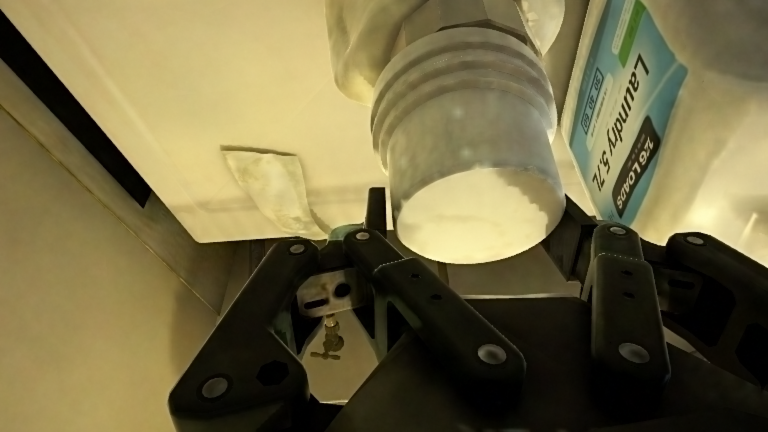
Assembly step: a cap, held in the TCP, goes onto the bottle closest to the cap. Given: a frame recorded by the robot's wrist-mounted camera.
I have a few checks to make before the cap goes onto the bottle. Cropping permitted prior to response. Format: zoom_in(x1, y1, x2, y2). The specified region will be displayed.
zoom_in(290, 0, 660, 370)
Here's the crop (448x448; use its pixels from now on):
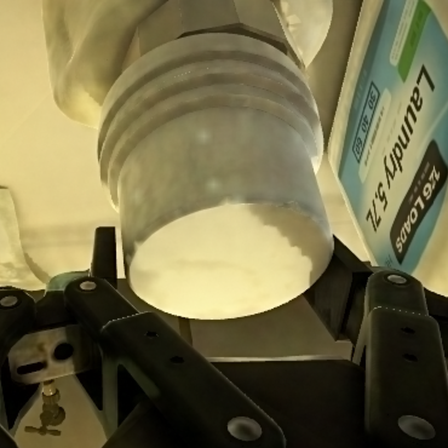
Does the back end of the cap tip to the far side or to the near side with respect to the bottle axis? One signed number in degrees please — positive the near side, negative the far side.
0
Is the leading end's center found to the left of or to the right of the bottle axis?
Left
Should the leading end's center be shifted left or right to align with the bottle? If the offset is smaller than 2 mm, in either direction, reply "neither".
Right
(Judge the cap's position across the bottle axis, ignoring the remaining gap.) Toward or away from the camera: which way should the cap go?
Toward the camera
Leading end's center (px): (202, 129)
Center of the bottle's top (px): (214, 113)
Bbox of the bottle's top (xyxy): [124, 24, 307, 178]
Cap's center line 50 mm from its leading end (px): (220, 235)
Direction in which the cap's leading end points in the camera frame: [-0.01, -0.80, 0.60]
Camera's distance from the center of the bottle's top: 18.9 cm
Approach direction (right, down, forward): [-0.02, -0.80, 0.60]
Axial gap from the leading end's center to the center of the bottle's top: 3.1 mm
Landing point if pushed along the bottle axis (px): (200, 123)
